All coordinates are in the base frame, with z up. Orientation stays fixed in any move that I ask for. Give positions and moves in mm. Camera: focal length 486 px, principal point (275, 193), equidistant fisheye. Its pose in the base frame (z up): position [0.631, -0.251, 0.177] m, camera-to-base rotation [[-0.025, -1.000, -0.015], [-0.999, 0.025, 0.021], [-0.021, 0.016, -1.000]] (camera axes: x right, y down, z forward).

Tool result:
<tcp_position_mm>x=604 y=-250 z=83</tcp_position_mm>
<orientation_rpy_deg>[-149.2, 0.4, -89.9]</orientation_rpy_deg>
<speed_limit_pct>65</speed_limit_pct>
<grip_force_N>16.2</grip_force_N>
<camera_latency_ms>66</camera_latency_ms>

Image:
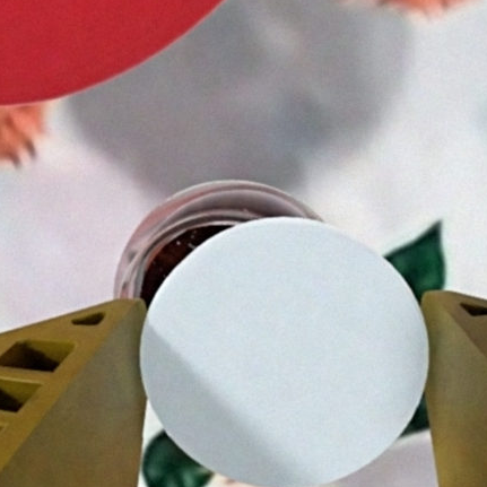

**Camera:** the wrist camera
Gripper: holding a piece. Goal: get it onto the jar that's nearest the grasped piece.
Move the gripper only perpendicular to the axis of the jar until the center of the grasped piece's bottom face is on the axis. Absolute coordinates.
x=607 y=-236 z=83
